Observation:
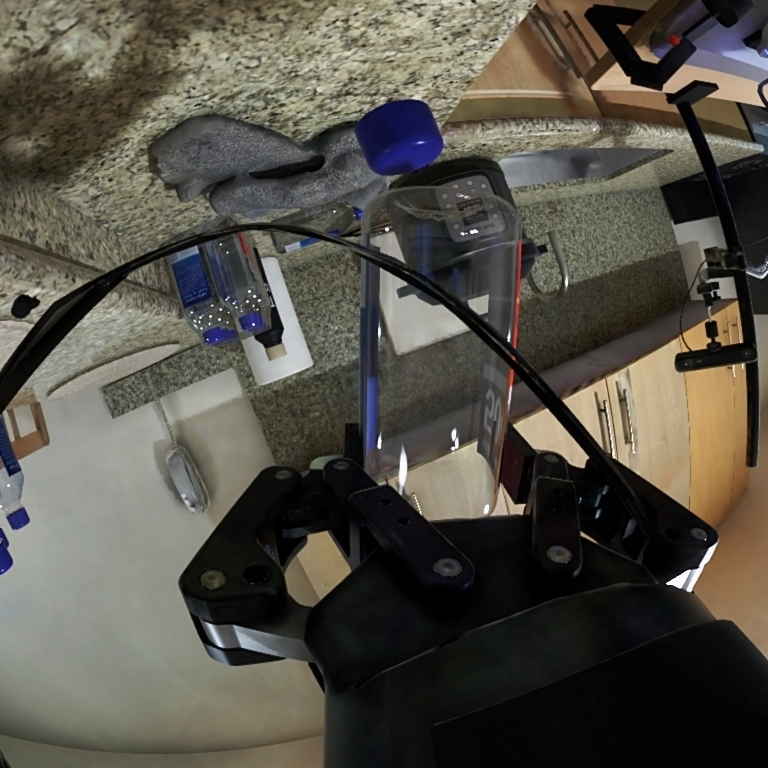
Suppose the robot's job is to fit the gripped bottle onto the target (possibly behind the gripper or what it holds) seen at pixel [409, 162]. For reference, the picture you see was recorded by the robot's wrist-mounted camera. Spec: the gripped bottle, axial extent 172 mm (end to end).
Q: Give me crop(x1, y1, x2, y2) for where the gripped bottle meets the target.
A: crop(300, 70, 670, 440)
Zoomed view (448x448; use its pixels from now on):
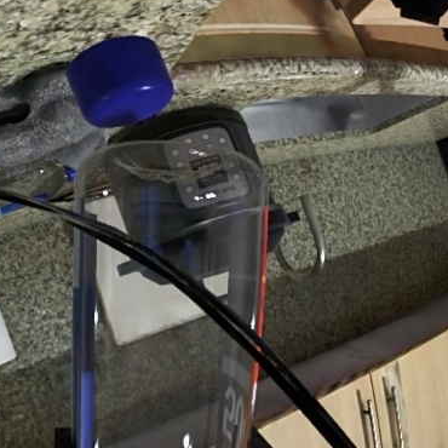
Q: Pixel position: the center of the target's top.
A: (132, 111)
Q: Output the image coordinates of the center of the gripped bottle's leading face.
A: (169, 157)
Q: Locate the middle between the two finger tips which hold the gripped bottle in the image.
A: (153, 445)
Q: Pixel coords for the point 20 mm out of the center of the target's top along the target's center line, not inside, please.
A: (154, 167)
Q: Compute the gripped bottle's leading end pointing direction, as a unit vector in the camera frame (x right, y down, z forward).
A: [0.02, -0.97, -0.24]
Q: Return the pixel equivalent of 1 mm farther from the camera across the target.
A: 1.1
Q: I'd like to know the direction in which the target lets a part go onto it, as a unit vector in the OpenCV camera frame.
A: [-0.33, -0.93, -0.16]
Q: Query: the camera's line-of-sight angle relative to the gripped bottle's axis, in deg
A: 76°
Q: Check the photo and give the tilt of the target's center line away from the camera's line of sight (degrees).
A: 69°
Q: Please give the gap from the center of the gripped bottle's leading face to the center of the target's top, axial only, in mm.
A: 15.2 mm
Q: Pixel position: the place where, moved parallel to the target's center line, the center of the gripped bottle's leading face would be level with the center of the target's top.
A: (154, 119)
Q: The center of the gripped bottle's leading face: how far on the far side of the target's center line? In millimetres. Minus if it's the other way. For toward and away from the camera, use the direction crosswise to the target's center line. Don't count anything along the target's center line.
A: 14.5
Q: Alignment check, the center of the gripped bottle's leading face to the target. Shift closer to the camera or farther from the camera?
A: closer
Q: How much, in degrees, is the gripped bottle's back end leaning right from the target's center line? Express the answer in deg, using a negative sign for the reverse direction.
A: -21
